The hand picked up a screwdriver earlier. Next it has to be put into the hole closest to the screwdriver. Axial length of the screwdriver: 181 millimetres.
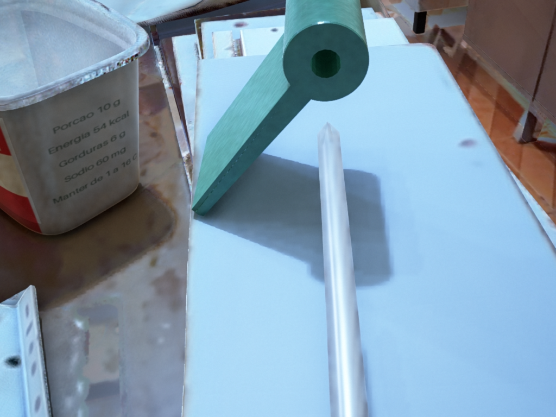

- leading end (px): (327, 123)
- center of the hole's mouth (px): (325, 63)
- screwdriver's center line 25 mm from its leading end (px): (331, 186)
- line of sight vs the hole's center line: 27°
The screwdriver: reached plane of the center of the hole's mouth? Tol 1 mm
no
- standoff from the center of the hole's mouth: 22.6 mm
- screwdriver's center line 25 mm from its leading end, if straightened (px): (330, 190)
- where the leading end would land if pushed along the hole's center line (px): (325, 75)
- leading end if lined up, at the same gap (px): (328, 110)
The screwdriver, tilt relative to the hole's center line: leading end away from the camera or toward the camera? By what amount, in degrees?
away, 2°
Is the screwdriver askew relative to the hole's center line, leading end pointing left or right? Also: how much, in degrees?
left, 1°
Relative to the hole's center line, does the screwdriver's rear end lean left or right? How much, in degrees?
right, 1°
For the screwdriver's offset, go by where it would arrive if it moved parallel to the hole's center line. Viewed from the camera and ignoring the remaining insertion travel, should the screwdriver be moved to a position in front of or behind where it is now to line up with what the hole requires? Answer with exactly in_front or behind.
in_front
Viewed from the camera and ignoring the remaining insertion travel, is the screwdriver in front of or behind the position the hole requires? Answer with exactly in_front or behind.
behind
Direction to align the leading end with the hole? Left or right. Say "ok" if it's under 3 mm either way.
ok
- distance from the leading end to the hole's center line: 3.2 mm
